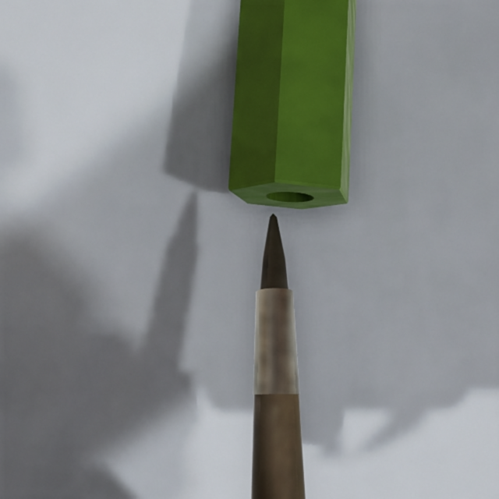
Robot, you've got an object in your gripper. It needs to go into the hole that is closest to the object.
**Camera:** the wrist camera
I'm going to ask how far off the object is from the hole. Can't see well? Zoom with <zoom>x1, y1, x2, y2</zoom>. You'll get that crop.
<zoom>140, 160, 360, 380</zoom>
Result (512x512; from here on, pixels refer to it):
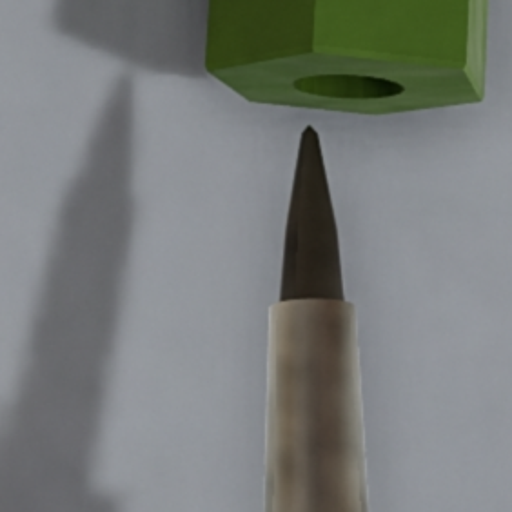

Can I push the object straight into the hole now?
No. Tilt the object's rear end 4° left and 9° to the far side, pivoting on its leading end. Shift the object 3.4 mm right and 3.5 mm to the far side. Then push it straight in.
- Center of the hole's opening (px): (347, 87)
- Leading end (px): (309, 123)
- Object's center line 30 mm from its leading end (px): (315, 462)
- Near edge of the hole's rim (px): (349, 74)
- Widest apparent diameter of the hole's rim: 112 px
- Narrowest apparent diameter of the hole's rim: 24 px
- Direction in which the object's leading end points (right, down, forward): [-0.01, -0.96, 0.27]
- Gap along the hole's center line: 4.3 mm
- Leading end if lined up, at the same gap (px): (345, 132)
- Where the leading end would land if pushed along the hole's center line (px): (311, 77)
